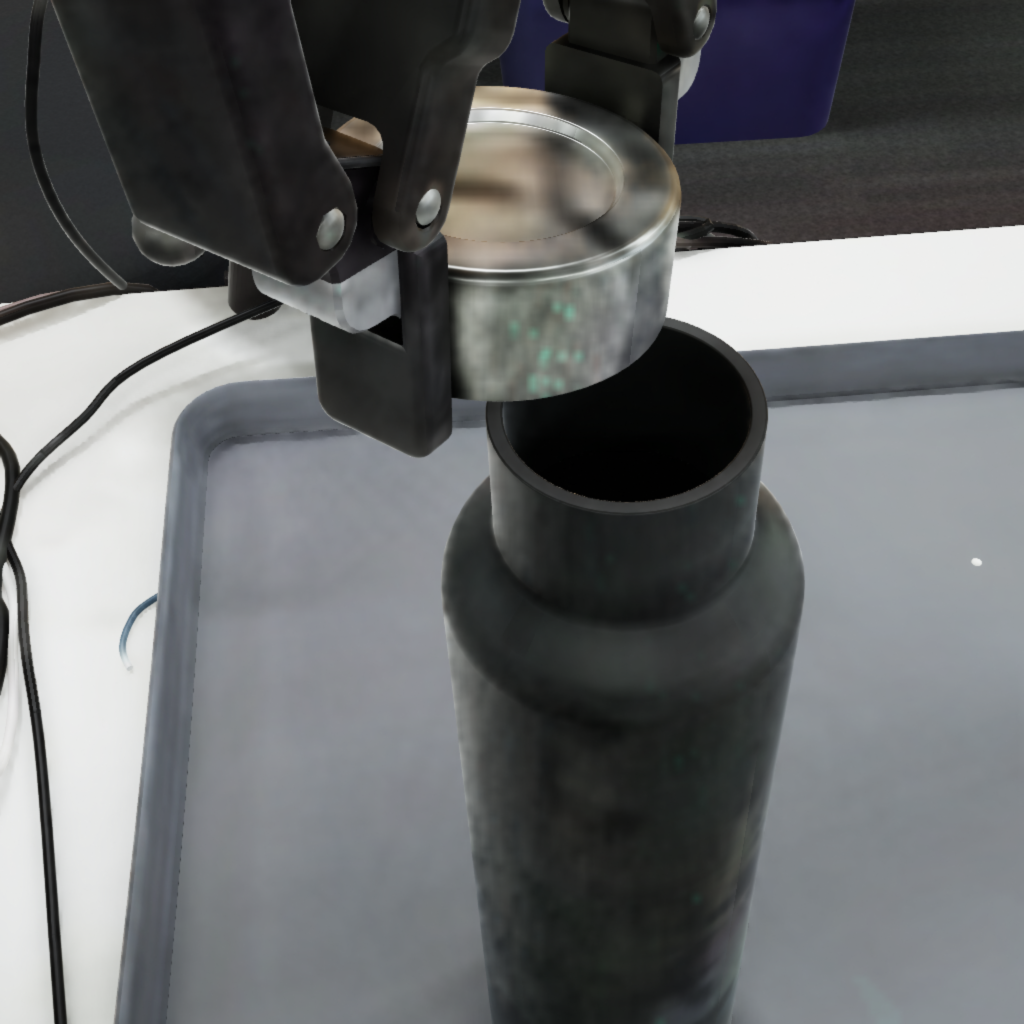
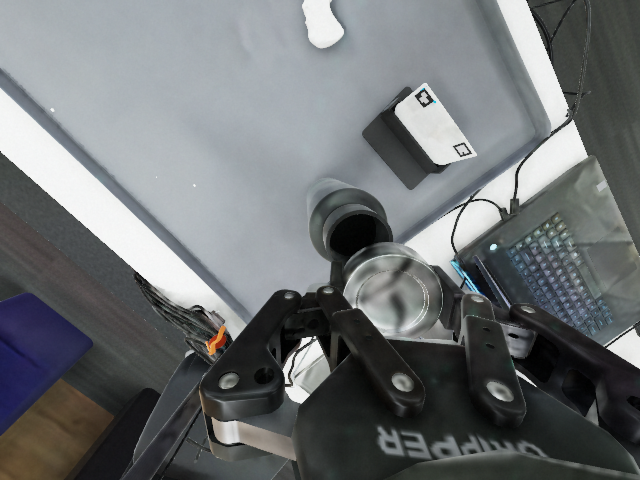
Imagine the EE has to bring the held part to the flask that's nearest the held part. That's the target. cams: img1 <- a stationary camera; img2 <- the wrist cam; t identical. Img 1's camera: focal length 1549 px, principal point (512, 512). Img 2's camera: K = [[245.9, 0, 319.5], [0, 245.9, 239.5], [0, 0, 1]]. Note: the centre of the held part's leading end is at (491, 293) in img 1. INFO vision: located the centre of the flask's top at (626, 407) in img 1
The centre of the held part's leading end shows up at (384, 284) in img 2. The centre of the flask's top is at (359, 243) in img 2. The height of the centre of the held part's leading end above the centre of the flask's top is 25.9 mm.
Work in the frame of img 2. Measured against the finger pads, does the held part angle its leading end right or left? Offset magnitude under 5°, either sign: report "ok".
ok

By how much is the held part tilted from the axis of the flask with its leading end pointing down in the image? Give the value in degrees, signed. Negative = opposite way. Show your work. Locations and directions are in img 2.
Leading end at (384, 284)
20 mm back along its center line: (390, 300)
If it were straight, that would be at (395, 300)
The difference has a component of 0.1 px down in the image
At about 1.58 px/mm, that's 0.1 / 1.58 = 0.1 mm
Its rear end leans asin(0.1 / 20) = 0° that way
Final answer: 0

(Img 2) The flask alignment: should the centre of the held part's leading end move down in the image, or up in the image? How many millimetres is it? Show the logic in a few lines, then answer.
Leading end at (384, 284), flask at (359, 243)
Gap along the axis ≈ 25.9 mm
Pushed straight on, it lands at (373, 268)
Its miss has a component of 24.8 px down in the image
Scale that way ≈ 1.29 px/mm
Offset = 24.8 / 1.29 = 19.2 mm
Final answer: 19.2 mm up

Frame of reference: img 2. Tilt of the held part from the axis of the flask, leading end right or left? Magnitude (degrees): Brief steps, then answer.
Leading end at (384, 284)
20 mm back along its center line: (390, 300)
If it were straight, that would be at (395, 300)
The difference has a component of 4.9 px left
At about 1.74 px/mm, that's 4.9 / 1.74 = 2.8 mm
Its rear end leans asin(2.8 / 20) = 8° that way, so its leading end points right
Final answer: 8° right
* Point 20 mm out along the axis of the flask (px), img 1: (628, 322)
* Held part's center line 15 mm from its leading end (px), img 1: (494, 214)
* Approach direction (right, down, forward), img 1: [0.04, 0.65, 0.76]
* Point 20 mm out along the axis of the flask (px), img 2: (366, 253)
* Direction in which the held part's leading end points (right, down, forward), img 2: [0.08, -0.29, 0.96]
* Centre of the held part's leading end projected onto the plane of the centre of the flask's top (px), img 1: (498, 405)
